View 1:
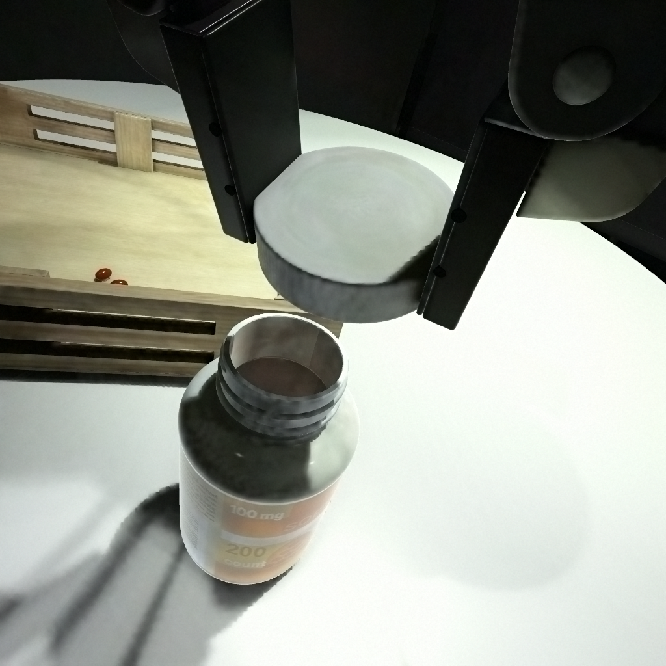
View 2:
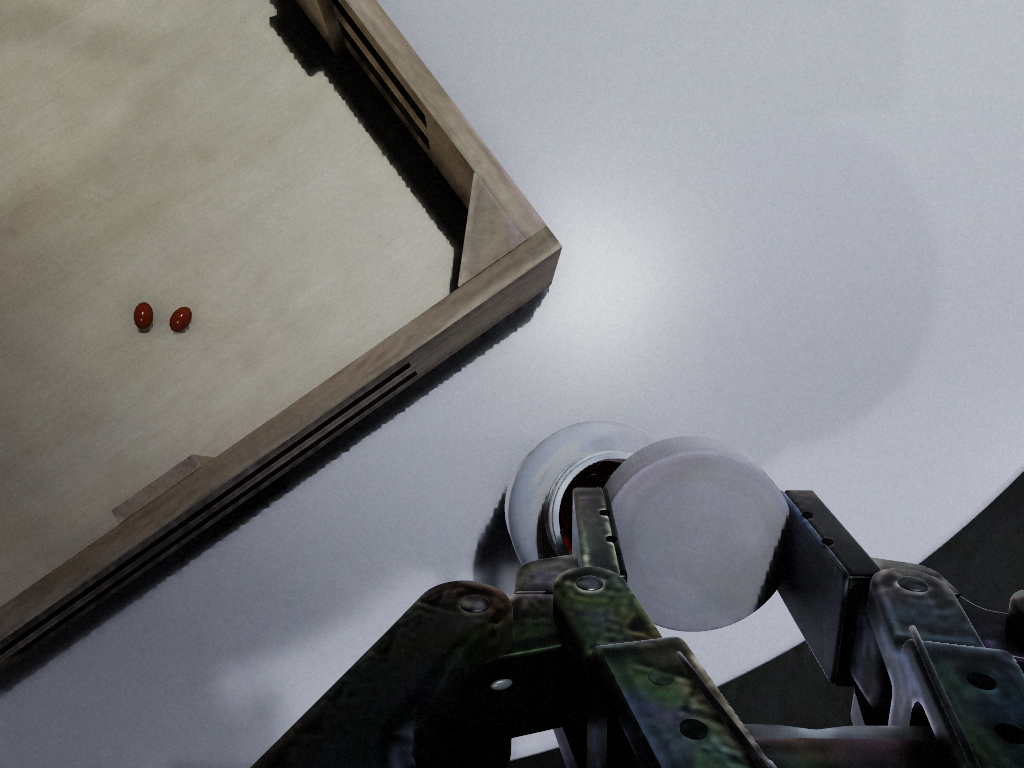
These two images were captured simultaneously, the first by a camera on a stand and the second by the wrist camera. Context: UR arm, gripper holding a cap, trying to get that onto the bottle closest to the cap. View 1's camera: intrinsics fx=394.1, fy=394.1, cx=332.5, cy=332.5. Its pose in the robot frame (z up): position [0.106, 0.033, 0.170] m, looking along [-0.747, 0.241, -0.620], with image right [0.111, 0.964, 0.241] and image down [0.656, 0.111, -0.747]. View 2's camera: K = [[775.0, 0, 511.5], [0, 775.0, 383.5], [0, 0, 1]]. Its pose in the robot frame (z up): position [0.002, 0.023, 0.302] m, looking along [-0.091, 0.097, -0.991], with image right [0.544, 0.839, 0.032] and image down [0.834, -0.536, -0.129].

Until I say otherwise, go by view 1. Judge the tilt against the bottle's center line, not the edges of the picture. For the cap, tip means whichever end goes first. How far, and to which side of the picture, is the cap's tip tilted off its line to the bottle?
9° to the right

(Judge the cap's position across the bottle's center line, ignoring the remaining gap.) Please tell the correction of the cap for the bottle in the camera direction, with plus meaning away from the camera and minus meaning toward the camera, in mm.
+3 mm

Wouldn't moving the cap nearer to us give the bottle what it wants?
No

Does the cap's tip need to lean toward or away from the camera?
It needs to lean toward the camera.

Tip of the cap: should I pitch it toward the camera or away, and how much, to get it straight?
Toward, 18°
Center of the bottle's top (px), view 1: (288, 352)
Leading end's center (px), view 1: (353, 246)
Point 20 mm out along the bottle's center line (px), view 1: (302, 292)
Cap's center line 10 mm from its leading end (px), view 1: (358, 208)
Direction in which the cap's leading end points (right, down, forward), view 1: [-0.04, 0.56, 0.83]
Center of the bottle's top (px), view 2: (617, 517)
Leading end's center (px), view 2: (686, 524)
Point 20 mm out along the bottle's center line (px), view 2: (631, 521)
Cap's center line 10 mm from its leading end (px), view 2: (696, 543)
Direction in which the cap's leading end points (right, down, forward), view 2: [0.01, -0.21, 0.98]
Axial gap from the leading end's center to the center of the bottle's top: 37 mm
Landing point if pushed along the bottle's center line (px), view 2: (651, 517)
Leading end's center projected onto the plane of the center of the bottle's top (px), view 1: (316, 366)

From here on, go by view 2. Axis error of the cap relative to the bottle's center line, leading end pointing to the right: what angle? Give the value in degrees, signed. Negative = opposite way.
2

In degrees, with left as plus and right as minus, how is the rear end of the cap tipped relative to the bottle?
+2°
